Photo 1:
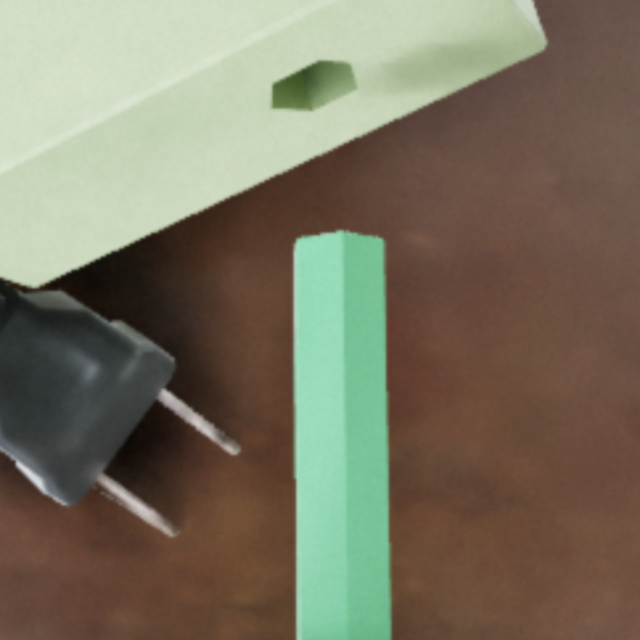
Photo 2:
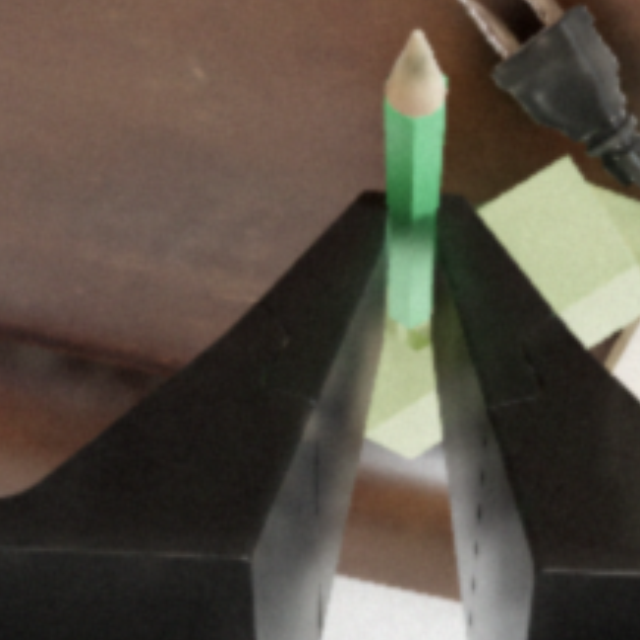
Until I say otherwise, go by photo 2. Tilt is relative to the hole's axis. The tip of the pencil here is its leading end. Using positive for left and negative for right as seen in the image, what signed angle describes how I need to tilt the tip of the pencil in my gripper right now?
-14°
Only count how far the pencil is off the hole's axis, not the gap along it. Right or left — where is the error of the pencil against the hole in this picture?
Right
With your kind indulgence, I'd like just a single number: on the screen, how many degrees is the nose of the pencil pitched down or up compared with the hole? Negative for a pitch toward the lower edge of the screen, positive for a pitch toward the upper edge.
-5°
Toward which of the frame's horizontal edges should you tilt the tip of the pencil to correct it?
Toward the top edge
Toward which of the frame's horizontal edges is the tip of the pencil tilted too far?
Toward the bottom edge
